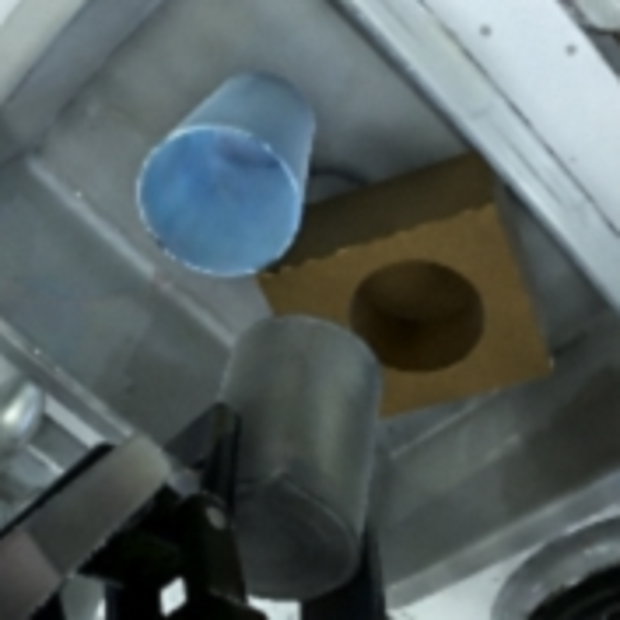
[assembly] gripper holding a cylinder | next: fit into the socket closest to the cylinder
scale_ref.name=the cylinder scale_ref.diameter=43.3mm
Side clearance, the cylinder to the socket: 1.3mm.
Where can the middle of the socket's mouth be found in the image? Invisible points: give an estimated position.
(416, 319)
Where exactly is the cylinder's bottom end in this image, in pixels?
(305, 377)
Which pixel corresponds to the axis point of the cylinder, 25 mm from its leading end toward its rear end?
(290, 439)
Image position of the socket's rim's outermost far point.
(406, 372)
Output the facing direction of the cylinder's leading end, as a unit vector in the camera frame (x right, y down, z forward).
[0.08, -0.58, 0.81]
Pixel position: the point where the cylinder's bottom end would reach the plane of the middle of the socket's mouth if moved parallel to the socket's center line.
(328, 277)
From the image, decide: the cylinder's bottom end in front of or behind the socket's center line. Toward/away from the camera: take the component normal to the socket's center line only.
in front
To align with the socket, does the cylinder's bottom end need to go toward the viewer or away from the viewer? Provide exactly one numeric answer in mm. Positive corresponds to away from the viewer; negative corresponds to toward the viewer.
11.4
